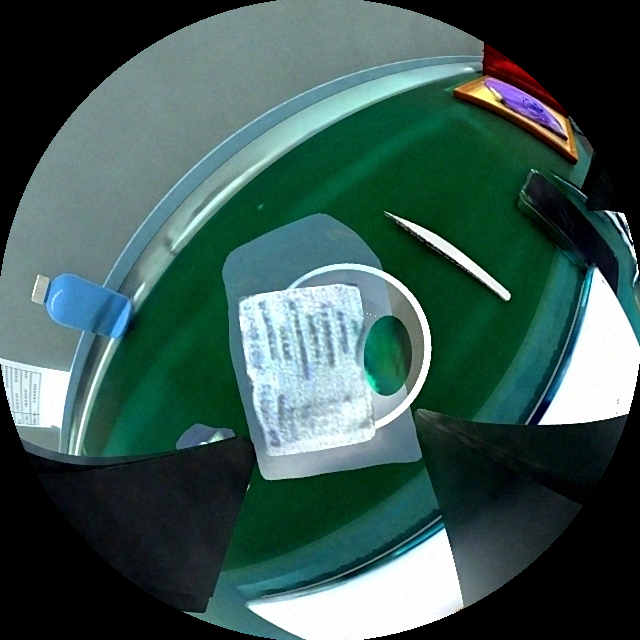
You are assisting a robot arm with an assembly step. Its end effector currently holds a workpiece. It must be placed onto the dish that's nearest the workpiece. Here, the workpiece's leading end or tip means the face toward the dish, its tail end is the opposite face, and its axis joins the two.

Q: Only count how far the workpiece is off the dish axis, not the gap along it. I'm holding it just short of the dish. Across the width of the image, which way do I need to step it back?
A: To the right.

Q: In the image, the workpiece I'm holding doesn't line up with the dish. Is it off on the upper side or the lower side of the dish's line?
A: upper

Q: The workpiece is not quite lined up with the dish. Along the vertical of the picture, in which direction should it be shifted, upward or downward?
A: Downward

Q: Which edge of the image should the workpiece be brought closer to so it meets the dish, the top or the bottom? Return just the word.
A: bottom
